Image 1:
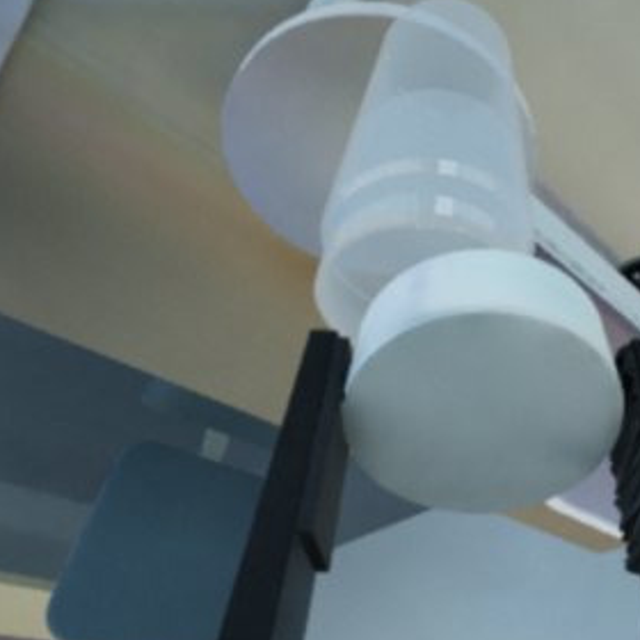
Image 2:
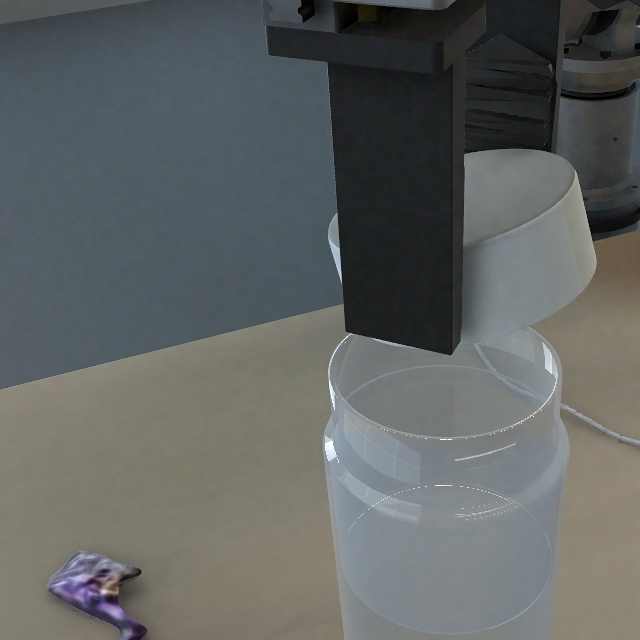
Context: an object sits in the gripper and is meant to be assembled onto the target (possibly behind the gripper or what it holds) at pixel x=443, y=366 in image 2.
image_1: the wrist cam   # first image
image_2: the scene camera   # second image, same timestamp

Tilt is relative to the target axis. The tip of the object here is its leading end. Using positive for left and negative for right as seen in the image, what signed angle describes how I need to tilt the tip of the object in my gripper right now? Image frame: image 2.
14°
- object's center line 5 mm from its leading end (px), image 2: x=467, y=268
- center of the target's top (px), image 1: x=424, y=303
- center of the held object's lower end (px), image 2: x=471, y=284
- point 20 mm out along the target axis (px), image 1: x=419, y=358
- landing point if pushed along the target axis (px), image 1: x=481, y=308
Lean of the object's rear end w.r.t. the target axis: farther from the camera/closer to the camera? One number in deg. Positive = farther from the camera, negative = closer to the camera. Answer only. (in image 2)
+5
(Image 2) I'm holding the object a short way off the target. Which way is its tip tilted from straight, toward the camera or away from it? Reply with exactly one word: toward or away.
toward
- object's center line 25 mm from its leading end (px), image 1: x=485, y=421
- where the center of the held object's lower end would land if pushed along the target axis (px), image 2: x=469, y=335
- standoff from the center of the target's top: 17.2 mm
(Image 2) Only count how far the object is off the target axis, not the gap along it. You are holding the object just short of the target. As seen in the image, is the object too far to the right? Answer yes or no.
Yes
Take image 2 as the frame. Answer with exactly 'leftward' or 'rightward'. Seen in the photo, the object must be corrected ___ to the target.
leftward
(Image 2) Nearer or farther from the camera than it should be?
farther
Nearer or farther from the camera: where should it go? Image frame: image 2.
nearer
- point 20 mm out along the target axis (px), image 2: x=444, y=305
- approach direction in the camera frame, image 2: [0.06, 0.84, 0.54]
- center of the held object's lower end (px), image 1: x=482, y=355
